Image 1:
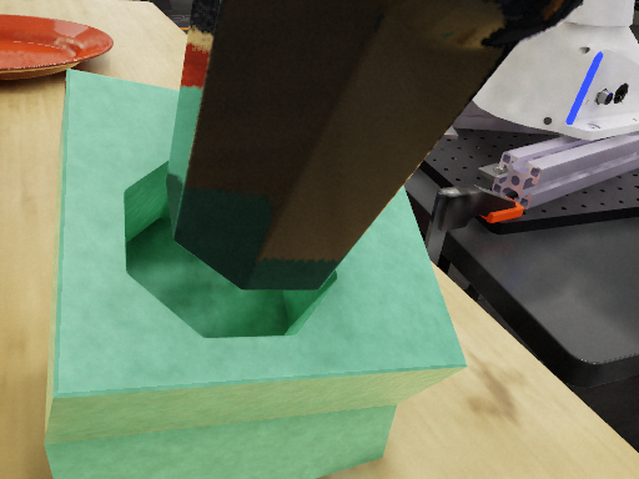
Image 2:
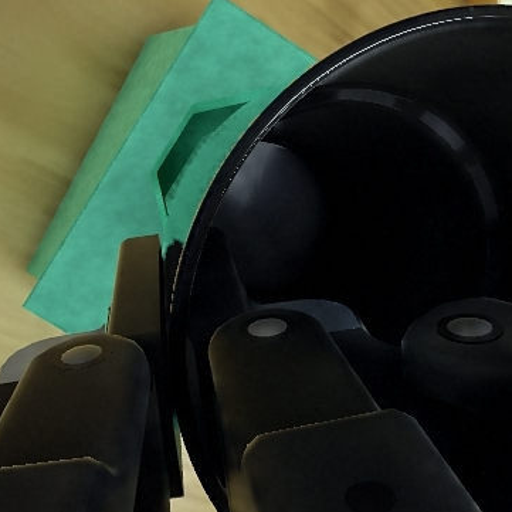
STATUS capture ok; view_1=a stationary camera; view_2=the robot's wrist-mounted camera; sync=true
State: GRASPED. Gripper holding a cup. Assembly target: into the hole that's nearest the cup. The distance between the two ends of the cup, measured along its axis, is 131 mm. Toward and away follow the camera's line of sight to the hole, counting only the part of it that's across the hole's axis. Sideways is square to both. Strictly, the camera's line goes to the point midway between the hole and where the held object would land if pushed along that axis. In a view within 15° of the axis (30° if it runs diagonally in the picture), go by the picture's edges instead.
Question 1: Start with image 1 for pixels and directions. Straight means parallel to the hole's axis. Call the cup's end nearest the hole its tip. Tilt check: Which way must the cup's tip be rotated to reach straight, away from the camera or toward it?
The tip must be rotated 6° away from the camera.
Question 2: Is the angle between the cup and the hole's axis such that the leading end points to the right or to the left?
Right
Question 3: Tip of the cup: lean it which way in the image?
Left
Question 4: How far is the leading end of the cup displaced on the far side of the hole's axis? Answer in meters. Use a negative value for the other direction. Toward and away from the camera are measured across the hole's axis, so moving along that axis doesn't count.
0.0058
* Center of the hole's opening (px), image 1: (236, 236)
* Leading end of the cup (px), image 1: (260, 217)
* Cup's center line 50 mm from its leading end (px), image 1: (330, 63)
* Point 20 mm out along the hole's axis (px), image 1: (261, 195)
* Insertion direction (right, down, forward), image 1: [-0.43, 0.52, 0.73]
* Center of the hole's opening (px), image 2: (253, 190)
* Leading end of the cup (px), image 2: (253, 211)
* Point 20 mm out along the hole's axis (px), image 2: (259, 192)
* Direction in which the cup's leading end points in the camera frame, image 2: [-0.19, -0.15, 0.97]
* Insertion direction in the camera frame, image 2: [-0.06, -0.09, 0.99]
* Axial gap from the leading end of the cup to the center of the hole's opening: 0.0059 m
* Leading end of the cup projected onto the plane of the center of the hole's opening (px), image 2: (252, 210)
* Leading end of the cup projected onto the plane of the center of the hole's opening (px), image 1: (253, 228)
